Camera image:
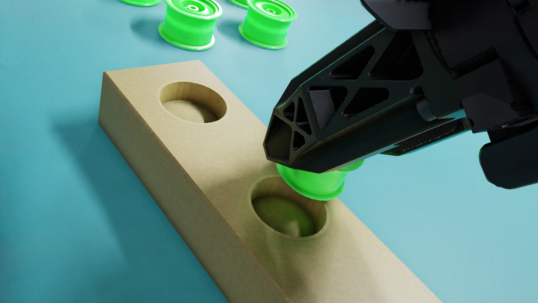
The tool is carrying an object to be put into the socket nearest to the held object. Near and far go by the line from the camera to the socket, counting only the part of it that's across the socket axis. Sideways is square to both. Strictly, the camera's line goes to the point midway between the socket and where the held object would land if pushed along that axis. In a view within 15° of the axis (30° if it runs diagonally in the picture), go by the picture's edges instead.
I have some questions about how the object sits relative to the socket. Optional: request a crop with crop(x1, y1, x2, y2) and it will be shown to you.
crop(220, 90, 400, 270)
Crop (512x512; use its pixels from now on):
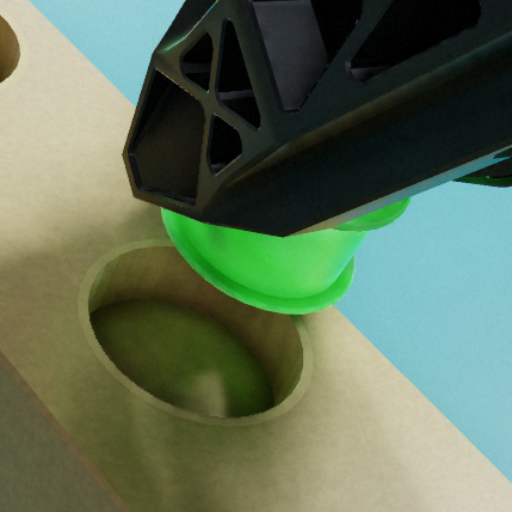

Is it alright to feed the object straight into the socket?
Not yet. Swing the object's top 4° to the left and 2° further from the camera, pivoting on its lower end. Shift the object 1.5 mm to the left and 14.5 mm nearer to the camera. Then slide it straight in.
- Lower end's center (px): (257, 232)
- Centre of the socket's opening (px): (197, 326)
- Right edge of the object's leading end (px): (350, 285)
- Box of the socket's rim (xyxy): [88, 246, 303, 417]
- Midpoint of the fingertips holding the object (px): (239, 171)
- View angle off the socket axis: 48°
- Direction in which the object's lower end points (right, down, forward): [-0.36, 0.69, 0.64]
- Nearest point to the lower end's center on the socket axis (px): (213, 294)
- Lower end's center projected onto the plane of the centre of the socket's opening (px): (241, 264)
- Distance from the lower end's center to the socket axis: 14.6 mm
